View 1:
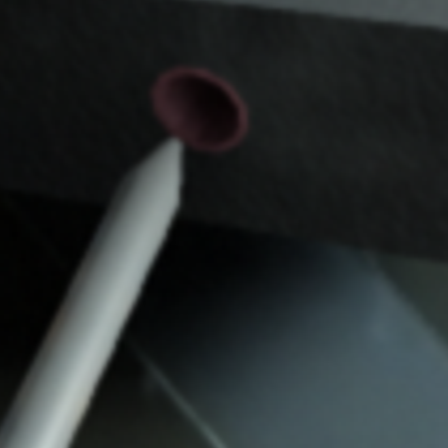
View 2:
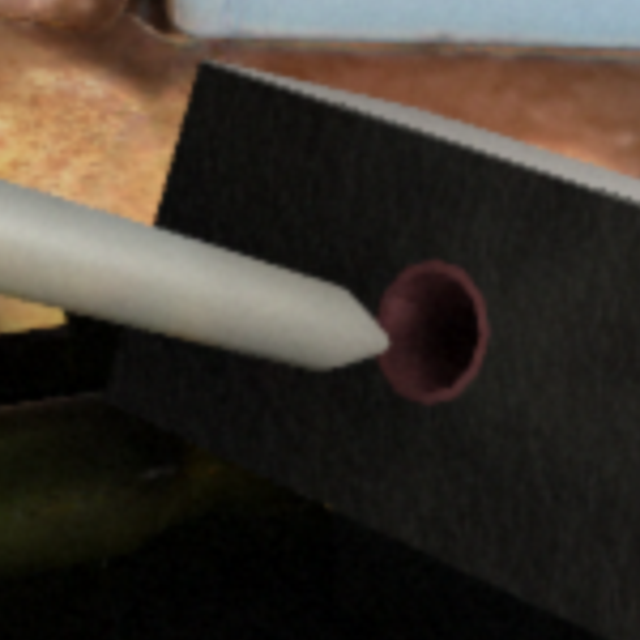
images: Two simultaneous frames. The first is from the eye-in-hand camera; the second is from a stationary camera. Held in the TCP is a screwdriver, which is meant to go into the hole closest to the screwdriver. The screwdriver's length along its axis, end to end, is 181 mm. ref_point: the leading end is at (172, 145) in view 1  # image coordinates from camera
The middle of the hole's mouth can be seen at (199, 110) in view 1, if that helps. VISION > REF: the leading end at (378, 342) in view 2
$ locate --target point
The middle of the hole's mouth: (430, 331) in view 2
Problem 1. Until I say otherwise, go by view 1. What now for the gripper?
Swing the screwdriver's rear end 4° left and 12° to the far side, pivoting on its leading end. Move the screwdriver 1.8 mm to the near side. Then push it straight in.
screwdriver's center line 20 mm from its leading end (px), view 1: (111, 271)
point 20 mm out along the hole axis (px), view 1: (105, 254)
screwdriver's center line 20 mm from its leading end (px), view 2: (228, 297)
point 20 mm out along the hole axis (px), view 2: (231, 312)
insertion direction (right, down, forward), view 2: [0.57, 0.15, 0.81]
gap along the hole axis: 3.7 mm
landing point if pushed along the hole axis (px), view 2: (411, 345)
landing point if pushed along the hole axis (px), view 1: (189, 119)
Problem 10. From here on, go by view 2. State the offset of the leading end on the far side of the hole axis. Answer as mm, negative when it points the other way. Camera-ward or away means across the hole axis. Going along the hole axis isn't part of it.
+1.5
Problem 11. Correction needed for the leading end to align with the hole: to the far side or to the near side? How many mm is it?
near side, 1.5 mm
